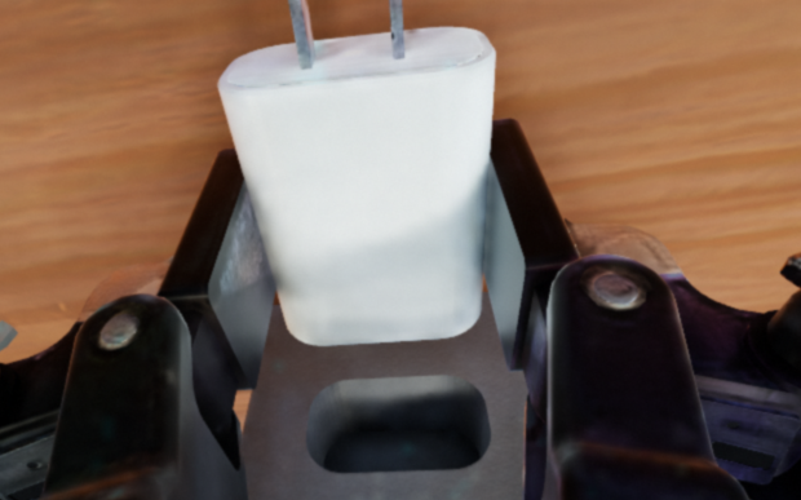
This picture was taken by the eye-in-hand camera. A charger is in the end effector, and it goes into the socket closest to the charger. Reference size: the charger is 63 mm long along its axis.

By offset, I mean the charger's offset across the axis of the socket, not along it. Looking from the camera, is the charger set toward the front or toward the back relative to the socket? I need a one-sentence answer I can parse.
It is set toward the back.
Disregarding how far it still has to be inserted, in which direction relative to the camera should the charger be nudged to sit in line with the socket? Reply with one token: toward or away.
toward
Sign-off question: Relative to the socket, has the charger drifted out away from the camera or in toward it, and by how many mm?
Out away from the camera, 11.3 mm
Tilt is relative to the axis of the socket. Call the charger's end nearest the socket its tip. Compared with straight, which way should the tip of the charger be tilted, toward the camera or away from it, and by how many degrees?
Away from the camera, 1.9°
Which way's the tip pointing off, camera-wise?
Toward the camera.
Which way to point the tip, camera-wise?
Away from the camera.
